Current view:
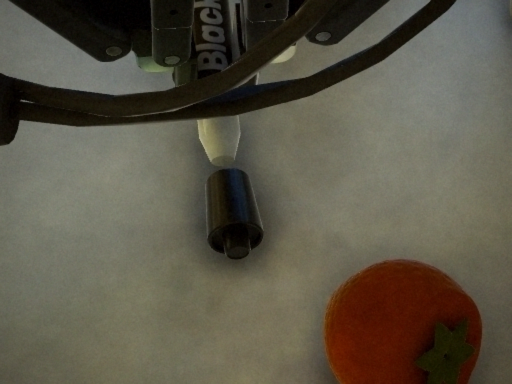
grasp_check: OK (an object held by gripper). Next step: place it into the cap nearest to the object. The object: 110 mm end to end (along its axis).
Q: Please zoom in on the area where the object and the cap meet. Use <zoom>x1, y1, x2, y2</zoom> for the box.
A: <zoom>150, 40, 360, 250</zoom>
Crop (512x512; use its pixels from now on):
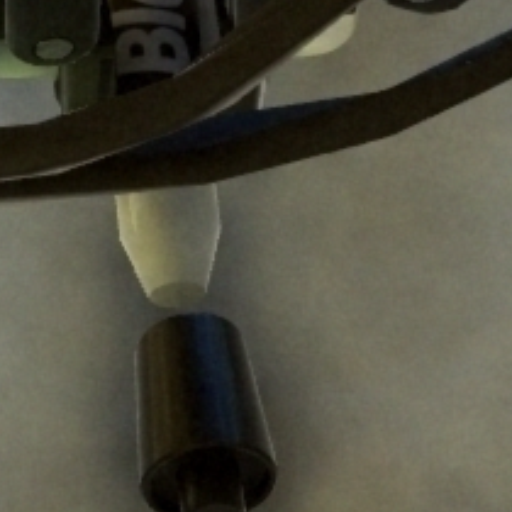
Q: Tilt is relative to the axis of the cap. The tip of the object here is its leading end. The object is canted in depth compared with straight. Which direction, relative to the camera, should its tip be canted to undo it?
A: Toward the camera
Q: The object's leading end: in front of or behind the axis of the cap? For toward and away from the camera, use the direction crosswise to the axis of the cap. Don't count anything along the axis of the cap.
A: in front
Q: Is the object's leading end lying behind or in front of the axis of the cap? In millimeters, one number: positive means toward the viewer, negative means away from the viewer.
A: 4
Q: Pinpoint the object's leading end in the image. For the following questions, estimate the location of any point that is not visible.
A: [177, 294]
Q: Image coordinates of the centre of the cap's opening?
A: [189, 346]
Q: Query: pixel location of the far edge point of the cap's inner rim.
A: [193, 377]
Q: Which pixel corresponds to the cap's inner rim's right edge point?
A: [241, 339]
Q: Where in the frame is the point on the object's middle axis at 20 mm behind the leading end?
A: [163, 171]
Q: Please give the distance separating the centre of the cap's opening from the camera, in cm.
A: 32.9 cm
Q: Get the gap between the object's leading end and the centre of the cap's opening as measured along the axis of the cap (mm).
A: 6
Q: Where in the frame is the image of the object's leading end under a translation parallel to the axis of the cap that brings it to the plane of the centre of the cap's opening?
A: [182, 329]
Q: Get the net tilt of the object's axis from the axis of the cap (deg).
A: 12.2
